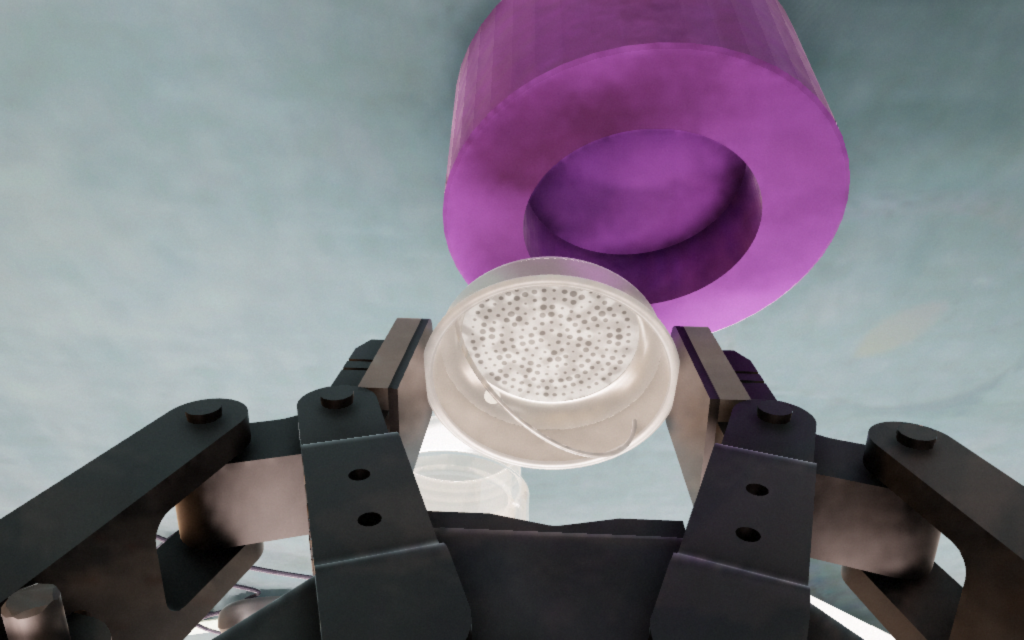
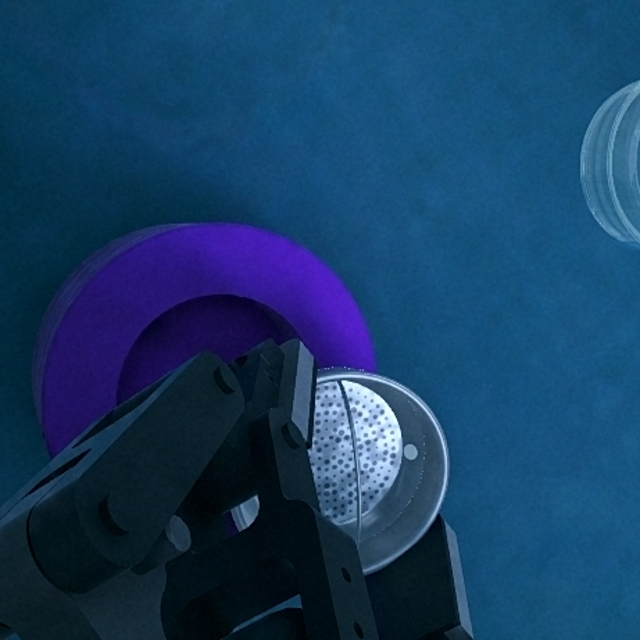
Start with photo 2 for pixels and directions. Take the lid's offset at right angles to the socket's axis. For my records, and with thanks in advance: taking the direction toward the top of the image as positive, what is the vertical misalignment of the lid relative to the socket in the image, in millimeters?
-10.5 mm
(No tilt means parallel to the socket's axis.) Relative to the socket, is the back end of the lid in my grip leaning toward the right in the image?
No
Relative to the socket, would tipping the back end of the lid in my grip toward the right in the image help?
Yes
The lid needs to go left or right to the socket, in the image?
Left
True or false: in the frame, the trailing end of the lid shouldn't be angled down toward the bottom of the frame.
True
